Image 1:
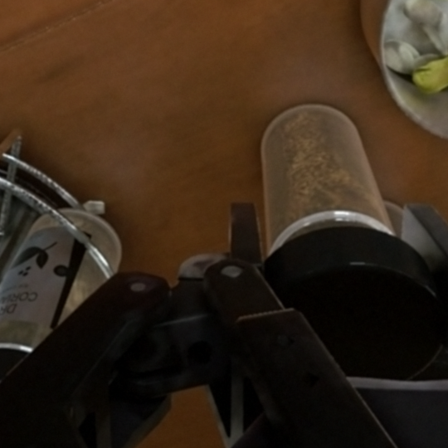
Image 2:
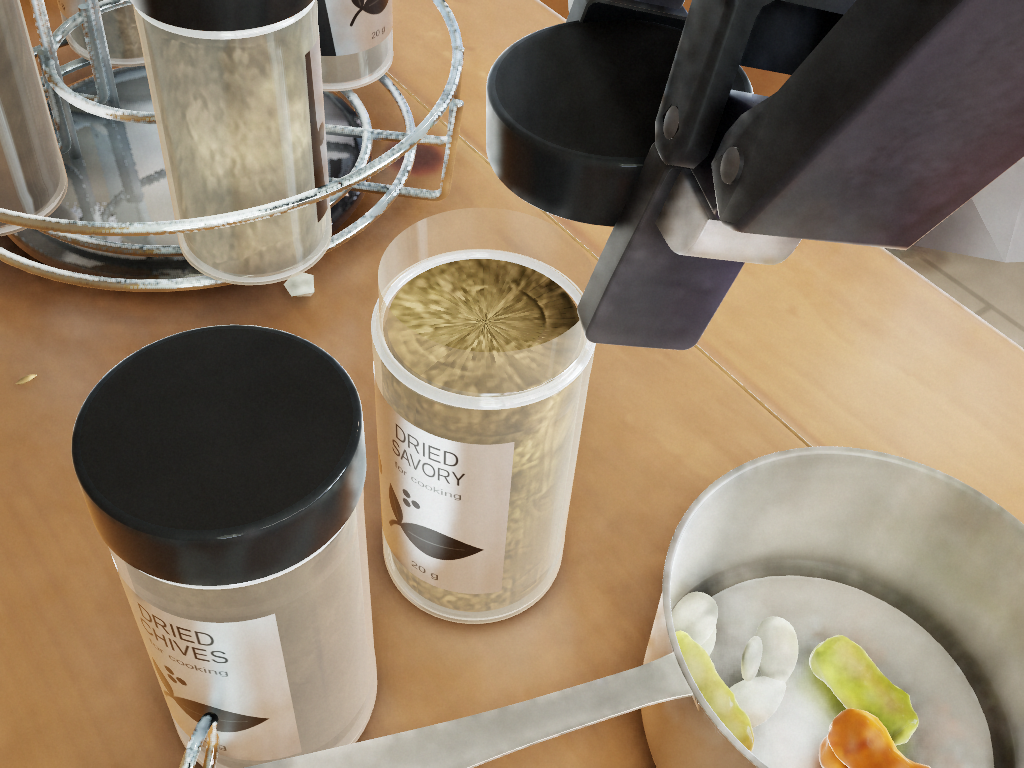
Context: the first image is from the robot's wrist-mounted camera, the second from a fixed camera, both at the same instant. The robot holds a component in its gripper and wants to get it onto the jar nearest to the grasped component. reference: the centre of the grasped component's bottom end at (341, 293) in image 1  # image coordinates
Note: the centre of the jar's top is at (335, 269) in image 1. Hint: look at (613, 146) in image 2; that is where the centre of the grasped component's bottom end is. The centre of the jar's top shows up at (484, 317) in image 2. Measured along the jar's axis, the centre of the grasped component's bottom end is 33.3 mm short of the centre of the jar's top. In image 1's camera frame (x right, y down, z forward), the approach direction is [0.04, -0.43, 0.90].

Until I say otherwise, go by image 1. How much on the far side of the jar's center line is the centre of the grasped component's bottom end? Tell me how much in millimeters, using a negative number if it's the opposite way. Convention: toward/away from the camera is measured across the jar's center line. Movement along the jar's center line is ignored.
-23.2

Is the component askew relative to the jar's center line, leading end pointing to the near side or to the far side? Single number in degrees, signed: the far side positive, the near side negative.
-2
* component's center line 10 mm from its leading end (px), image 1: (347, 326)
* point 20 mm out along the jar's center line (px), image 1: (345, 318)
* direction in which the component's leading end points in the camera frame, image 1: [0.04, -0.47, 0.88]
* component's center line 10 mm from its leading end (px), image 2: (618, 97)
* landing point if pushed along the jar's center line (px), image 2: (593, 288)
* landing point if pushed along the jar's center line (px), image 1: (324, 211)
